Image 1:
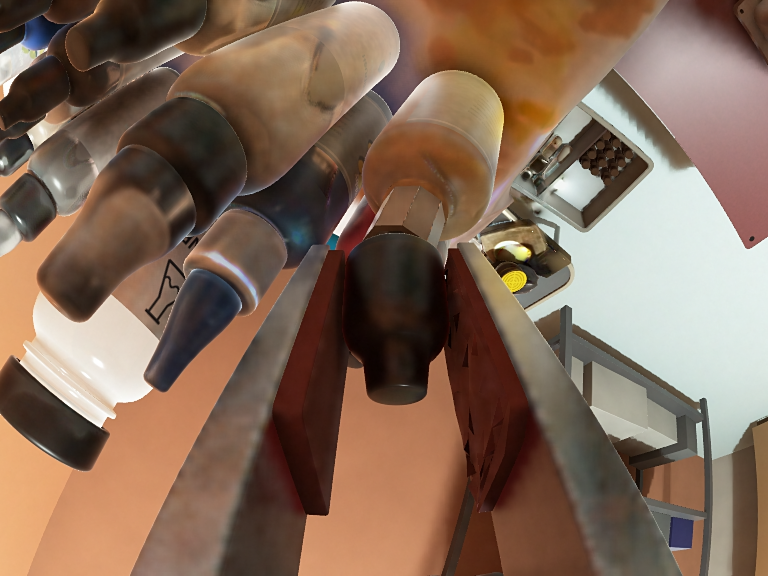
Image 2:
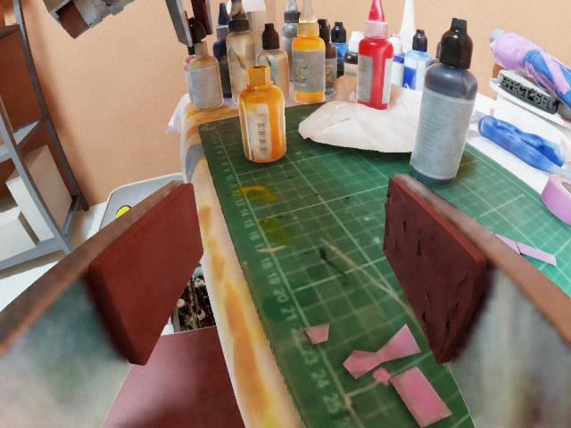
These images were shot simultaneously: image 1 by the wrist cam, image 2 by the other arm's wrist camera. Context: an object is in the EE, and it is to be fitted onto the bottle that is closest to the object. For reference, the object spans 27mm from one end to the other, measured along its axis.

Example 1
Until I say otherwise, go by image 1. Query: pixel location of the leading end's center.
(394, 266)
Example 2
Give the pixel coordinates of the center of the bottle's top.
(396, 252)
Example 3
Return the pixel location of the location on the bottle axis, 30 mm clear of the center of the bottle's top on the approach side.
(342, 379)
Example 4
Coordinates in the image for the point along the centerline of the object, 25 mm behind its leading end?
(396, 384)
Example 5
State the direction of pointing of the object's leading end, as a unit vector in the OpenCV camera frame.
[0.01, -0.79, 0.61]
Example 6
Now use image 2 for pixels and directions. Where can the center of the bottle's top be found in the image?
(200, 42)
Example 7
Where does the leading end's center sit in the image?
(199, 39)
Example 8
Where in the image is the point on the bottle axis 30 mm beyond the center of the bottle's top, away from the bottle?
(196, 16)
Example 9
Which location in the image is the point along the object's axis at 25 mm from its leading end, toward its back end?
(189, 20)
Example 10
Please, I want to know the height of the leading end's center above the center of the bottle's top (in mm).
4 mm
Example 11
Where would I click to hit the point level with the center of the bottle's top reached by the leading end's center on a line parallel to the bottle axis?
(199, 42)
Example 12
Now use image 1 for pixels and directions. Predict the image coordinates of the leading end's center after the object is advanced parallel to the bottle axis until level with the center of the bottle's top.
(399, 254)
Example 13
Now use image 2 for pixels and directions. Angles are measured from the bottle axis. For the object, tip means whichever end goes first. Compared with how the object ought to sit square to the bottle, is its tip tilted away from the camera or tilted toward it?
Away from the camera
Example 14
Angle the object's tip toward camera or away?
toward
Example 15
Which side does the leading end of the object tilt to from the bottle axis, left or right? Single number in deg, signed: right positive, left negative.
+16.6
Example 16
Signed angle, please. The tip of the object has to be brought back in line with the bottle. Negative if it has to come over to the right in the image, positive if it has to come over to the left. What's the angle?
16.6°
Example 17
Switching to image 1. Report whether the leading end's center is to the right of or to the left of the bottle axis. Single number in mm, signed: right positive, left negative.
+1
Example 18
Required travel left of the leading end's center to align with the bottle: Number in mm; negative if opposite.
+1
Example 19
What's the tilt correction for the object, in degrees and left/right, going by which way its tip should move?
17.6° right
